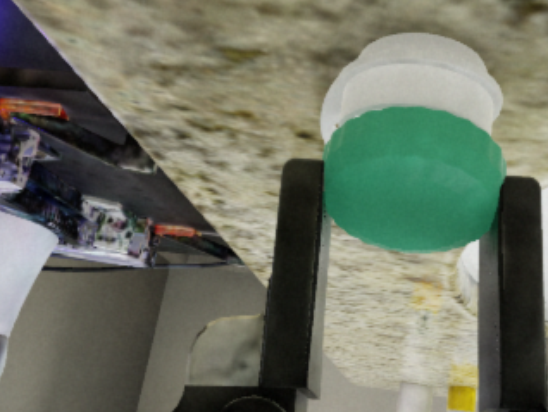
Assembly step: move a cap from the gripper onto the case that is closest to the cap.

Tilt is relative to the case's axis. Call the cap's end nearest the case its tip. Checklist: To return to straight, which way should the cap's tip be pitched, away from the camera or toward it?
The tip should be pitched 15° toward the camera.
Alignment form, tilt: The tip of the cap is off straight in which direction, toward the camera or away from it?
The tip is off straight by 15° away from the camera.
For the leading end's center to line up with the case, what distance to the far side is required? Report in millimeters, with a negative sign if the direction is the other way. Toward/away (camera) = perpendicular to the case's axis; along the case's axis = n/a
0.1
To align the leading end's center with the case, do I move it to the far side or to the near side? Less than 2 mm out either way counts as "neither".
neither
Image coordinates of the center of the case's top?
[413, 139]
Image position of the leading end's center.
[413, 167]
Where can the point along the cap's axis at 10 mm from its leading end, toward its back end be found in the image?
[408, 215]
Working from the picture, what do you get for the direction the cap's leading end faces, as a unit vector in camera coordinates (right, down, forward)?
[0.13, -0.82, 0.56]
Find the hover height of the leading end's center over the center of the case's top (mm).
5.3
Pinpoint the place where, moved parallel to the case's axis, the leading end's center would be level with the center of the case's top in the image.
[416, 139]
